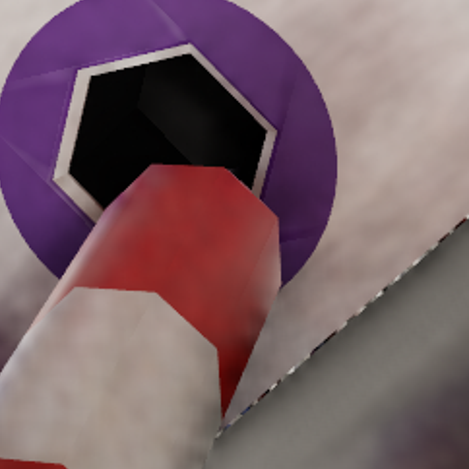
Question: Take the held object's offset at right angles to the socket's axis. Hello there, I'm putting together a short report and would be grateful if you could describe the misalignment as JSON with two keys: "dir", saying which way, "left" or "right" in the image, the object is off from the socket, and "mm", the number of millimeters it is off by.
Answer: {"dir": "right", "mm": 5.6}
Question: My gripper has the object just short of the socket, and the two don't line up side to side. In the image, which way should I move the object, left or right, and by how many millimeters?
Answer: Left, 5.6 mm
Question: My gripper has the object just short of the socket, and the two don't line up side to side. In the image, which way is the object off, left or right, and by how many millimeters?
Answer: Right, 5.6 mm
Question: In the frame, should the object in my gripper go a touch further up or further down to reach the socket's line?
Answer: up
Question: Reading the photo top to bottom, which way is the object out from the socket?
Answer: Toward the bottom
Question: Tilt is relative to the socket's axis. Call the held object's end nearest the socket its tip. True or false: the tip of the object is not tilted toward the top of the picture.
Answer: False
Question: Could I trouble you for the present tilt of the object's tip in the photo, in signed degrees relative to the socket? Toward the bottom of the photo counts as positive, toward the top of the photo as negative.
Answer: -8°
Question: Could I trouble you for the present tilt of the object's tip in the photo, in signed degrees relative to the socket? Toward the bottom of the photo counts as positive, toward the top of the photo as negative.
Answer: -8°
